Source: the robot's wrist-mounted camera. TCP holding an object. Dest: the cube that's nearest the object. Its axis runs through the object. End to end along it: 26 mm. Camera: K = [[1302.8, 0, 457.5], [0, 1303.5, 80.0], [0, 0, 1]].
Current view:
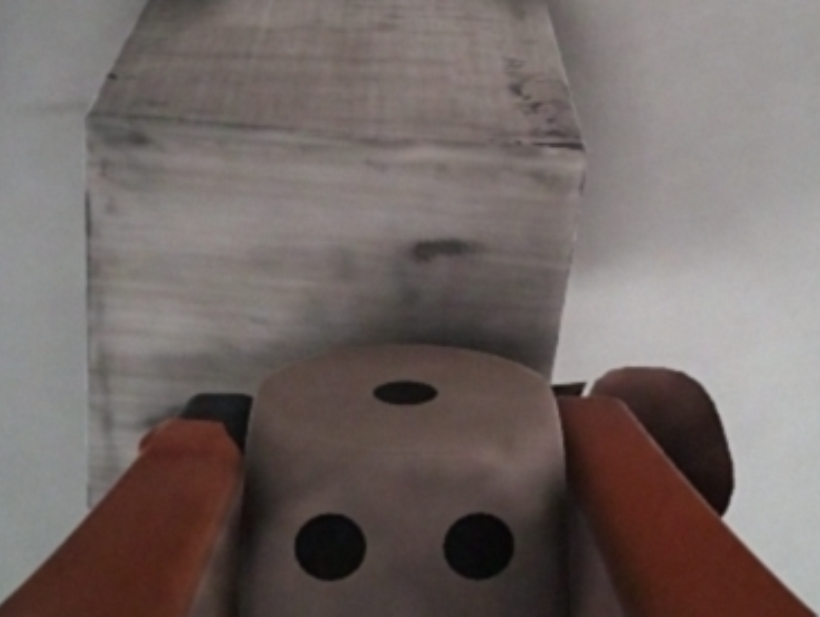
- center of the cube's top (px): (323, 345)
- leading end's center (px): (403, 470)
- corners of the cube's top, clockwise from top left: (80, 112), (592, 154), (527, 542), (83, 515)
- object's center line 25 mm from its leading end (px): (403, 608)
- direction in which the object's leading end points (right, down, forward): [-0.04, -0.14, 0.99]
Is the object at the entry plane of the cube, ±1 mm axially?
no
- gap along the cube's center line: 0.93 cm
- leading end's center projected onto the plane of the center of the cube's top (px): (403, 410)
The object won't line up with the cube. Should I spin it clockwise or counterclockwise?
Spin it 5° clockwise.
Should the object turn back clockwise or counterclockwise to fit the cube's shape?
clockwise
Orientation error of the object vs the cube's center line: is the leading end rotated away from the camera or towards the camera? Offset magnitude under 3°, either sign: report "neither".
away
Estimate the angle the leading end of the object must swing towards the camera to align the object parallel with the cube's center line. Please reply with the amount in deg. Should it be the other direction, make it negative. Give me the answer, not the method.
16
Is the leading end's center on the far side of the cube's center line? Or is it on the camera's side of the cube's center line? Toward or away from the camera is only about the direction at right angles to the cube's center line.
far side
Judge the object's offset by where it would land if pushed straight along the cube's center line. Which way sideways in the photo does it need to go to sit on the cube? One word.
left
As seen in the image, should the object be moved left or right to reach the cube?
Left
